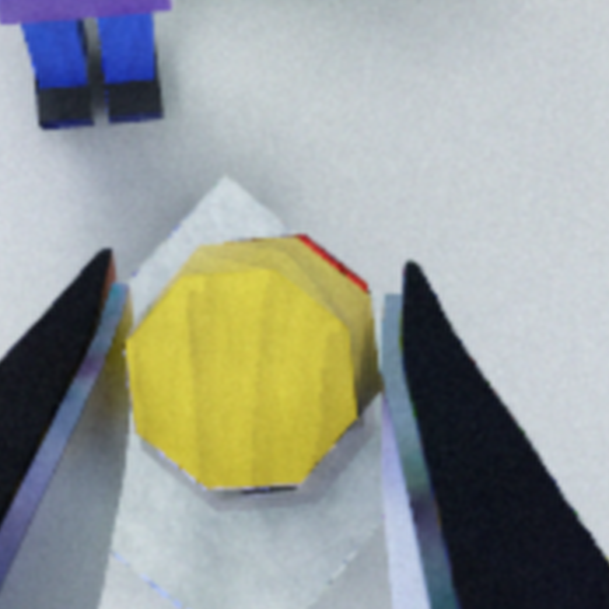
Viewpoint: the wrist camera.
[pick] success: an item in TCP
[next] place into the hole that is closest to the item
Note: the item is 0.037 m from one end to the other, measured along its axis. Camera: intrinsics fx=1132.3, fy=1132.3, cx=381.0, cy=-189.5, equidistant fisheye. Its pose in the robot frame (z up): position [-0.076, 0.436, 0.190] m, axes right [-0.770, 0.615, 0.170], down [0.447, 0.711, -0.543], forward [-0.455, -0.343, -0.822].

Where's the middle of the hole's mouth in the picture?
(254, 395)
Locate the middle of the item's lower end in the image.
(276, 329)
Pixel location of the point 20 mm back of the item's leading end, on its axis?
(259, 353)
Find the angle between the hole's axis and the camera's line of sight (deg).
5°
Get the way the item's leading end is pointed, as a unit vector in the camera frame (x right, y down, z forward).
[-0.01, 0.33, 0.94]
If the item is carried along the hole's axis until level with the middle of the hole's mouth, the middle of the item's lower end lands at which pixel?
(263, 347)
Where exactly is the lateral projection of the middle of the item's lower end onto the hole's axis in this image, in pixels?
(266, 384)
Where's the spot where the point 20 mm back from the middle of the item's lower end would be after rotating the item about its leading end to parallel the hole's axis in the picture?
(294, 304)
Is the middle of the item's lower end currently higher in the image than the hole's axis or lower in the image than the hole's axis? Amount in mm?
higher, 6.4 mm
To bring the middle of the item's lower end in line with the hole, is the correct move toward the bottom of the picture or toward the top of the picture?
down
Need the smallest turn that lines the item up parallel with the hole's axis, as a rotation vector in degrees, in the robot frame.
[5, -16, 0]
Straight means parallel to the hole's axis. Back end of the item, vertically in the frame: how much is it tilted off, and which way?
14°, down
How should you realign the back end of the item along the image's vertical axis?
Tilt it up
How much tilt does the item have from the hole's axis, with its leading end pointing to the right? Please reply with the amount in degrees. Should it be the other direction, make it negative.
9
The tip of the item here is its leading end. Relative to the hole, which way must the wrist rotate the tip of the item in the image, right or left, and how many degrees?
Left, 9 degrees
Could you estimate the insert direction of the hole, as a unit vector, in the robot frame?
[0.00, 0.00, -1.00]
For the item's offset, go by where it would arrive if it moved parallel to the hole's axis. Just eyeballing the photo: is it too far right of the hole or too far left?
It's too far right.
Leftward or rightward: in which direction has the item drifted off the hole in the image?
Rightward
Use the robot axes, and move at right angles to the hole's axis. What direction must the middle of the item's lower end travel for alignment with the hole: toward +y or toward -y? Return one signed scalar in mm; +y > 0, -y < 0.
4.4
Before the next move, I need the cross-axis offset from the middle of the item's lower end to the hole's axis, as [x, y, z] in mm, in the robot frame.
[4.7, 4.4, 0.0]
